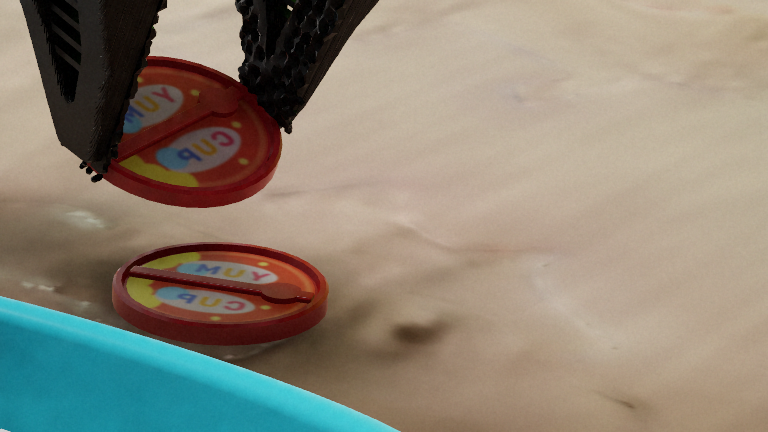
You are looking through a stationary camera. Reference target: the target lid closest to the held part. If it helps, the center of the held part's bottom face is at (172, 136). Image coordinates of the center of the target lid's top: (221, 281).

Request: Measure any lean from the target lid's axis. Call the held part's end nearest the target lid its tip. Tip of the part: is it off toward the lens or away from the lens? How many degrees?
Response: Away from the lens, 18°
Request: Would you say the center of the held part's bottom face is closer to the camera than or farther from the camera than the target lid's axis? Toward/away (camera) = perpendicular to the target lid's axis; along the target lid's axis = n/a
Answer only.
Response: farther
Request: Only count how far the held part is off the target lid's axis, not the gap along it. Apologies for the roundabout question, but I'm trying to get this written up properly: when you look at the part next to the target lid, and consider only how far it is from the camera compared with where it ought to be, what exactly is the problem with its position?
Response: It's too far from the camera
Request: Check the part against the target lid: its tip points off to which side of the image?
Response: Left
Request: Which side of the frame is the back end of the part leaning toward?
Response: Right
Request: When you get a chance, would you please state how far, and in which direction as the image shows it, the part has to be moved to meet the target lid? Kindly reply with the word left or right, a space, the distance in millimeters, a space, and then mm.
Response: right 12.1 mm
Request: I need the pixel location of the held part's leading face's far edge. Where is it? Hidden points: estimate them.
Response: (182, 72)
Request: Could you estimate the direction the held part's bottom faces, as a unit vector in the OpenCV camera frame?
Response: [-0.26, 0.75, 0.61]
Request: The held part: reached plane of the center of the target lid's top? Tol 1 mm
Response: no
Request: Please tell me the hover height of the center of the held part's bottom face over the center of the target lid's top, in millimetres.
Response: 31.6 mm
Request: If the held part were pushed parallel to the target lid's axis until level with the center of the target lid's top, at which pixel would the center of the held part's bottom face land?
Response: (169, 262)
